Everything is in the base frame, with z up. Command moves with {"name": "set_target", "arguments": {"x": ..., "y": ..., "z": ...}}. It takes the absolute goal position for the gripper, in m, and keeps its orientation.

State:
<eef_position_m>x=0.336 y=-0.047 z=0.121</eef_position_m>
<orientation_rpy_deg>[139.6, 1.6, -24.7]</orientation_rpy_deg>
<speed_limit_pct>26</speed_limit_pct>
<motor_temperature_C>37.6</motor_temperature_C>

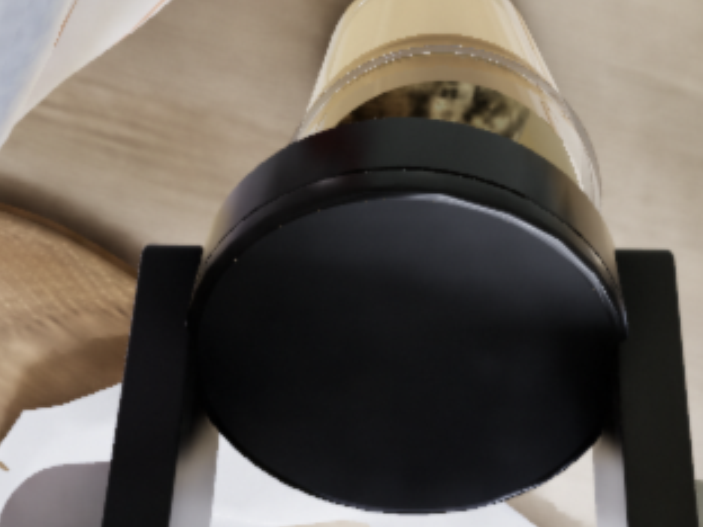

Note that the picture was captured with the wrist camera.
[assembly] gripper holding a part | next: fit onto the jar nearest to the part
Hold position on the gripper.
{"name": "set_target", "arguments": {"x": 0.336, "y": -0.047, "z": 0.121}}
